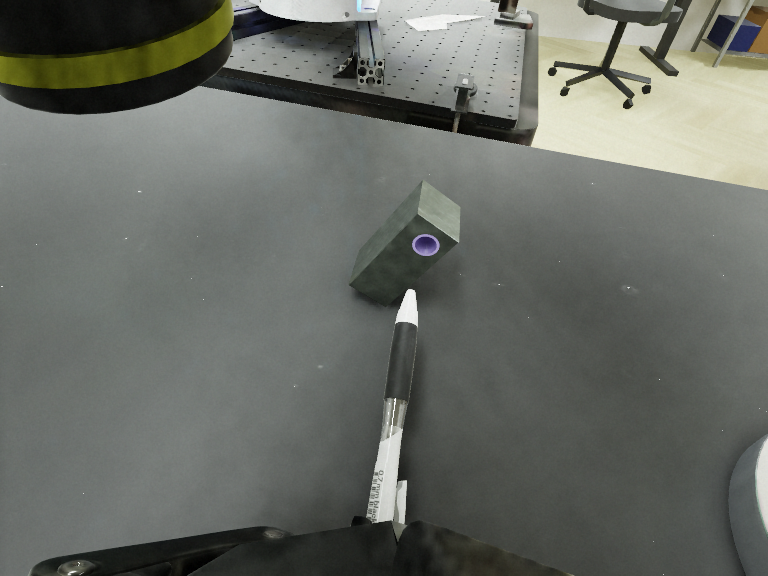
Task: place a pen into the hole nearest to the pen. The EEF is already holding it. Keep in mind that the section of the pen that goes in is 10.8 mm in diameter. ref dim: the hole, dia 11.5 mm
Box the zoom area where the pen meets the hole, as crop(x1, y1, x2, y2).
crop(320, 210, 480, 370)
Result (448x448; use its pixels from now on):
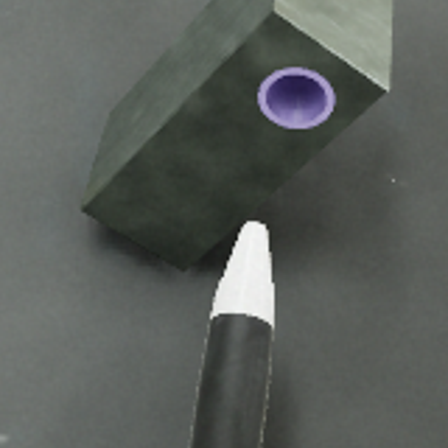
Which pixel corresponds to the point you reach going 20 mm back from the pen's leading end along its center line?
(240, 334)
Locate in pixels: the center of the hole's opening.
(296, 99)
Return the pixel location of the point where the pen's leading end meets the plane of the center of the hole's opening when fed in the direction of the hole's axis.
(272, 107)
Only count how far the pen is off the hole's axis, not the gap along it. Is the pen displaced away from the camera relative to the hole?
Yes
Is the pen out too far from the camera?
Yes
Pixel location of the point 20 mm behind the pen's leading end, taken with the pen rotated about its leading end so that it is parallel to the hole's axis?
(242, 313)
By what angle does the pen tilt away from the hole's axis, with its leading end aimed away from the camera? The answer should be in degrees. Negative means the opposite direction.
-17
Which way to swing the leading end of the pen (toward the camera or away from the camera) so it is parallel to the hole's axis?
away
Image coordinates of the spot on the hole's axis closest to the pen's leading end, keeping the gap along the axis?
(281, 219)
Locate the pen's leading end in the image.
(254, 227)
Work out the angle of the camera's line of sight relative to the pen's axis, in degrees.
61
